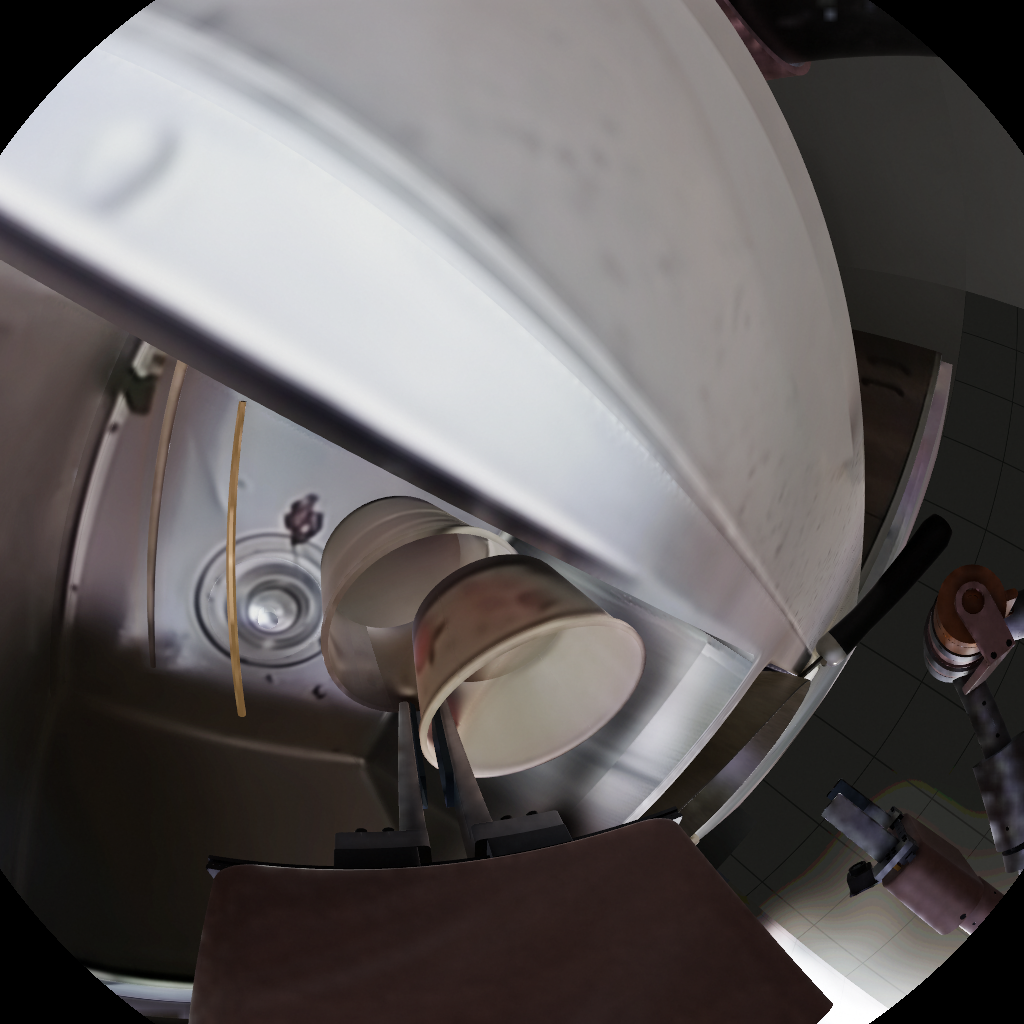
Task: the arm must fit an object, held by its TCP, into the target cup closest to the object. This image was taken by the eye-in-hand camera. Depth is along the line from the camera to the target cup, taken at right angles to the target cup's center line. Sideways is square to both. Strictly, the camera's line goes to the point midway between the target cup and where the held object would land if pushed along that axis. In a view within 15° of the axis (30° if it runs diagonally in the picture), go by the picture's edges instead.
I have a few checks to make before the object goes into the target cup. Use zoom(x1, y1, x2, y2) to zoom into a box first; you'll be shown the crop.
zoom(180, 420, 640, 880)
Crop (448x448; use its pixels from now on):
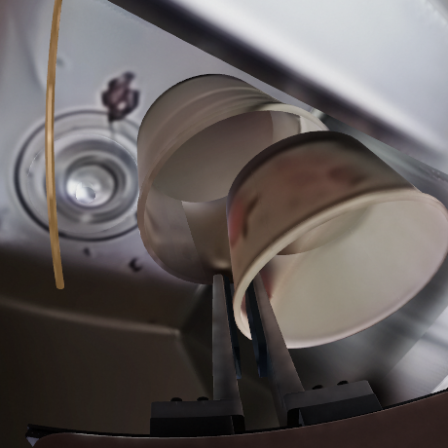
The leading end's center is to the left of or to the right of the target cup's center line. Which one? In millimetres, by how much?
right, 28.7 mm
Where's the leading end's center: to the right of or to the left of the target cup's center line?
right
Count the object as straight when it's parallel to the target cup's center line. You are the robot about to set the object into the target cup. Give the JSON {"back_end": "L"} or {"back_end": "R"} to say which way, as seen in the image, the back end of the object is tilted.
{"back_end": "L"}
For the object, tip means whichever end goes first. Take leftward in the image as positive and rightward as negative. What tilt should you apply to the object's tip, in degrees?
10°
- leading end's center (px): (304, 196)
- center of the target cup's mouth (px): (249, 206)
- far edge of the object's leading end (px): (330, 235)
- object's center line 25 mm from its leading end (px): (320, 227)
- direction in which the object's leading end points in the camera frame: [-0.38, -0.46, 0.80]
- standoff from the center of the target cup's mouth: 12.6 mm
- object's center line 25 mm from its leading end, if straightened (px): (326, 223)
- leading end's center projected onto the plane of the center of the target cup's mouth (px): (293, 185)
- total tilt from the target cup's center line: 10°
